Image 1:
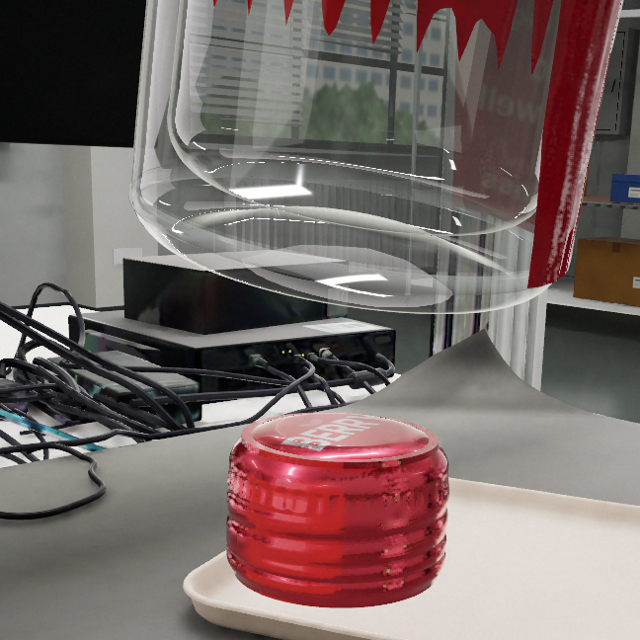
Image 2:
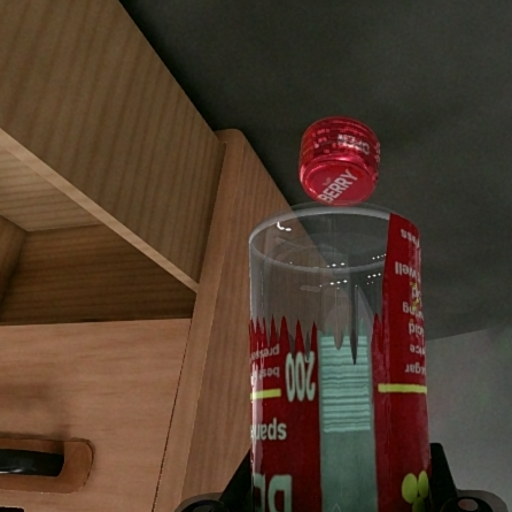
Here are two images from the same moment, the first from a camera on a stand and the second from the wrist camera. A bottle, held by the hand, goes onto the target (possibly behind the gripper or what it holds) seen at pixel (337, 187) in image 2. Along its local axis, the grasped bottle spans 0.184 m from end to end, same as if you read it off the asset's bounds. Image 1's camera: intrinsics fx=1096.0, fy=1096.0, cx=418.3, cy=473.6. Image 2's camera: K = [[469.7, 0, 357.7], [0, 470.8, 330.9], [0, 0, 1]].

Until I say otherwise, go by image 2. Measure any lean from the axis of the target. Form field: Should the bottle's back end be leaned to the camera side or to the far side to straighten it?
The back end should be leaned 9° to the camera side.
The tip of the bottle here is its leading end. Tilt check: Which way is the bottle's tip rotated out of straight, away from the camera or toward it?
The tip is rotated 9° toward the camera.
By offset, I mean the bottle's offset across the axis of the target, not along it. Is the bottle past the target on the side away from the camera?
No
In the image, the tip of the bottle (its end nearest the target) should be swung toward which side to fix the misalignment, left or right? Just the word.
right
